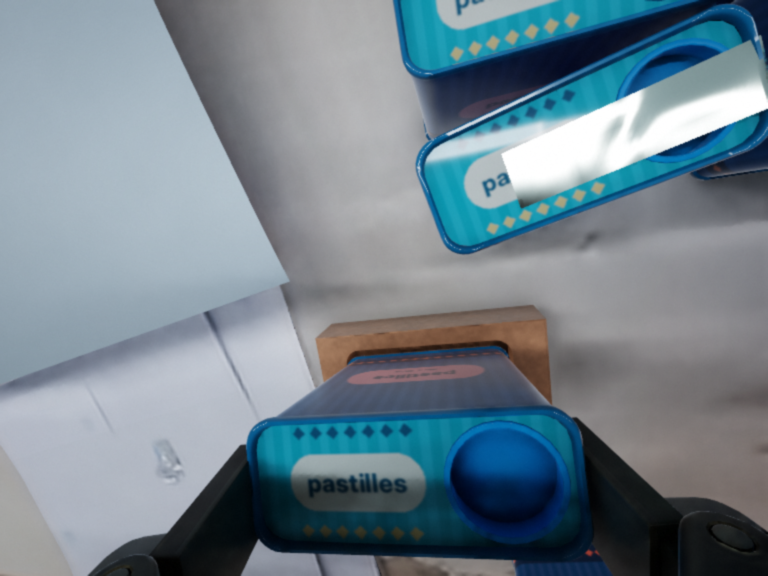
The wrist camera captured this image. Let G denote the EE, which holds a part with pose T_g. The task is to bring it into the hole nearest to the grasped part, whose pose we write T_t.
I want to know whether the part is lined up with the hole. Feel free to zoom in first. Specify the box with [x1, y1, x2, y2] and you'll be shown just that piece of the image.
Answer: [210, 186, 600, 576]
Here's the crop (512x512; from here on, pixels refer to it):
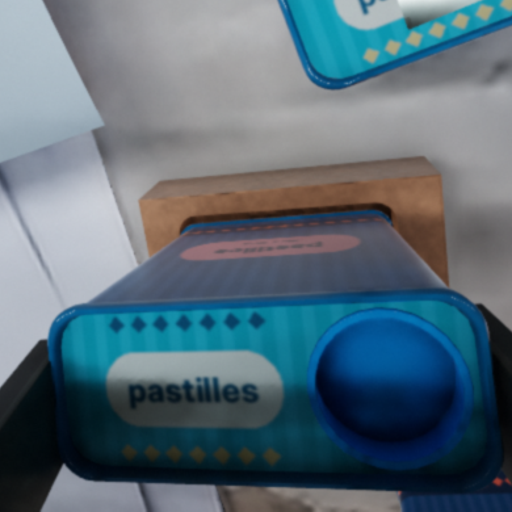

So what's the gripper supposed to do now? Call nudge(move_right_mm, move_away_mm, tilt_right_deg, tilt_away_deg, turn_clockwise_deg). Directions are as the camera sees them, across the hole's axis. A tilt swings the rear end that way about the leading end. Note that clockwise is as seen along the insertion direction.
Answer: nudge(0.2, 0.9, 1, 12, 0)
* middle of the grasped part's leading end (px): [285, 260]
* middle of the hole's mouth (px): [286, 255]
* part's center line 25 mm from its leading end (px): [280, 280]
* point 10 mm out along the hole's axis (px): [284, 267]
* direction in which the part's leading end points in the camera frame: [0.19, 0.02, 0.98]
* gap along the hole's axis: 6.2 mm
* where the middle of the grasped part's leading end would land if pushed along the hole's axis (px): [286, 252]
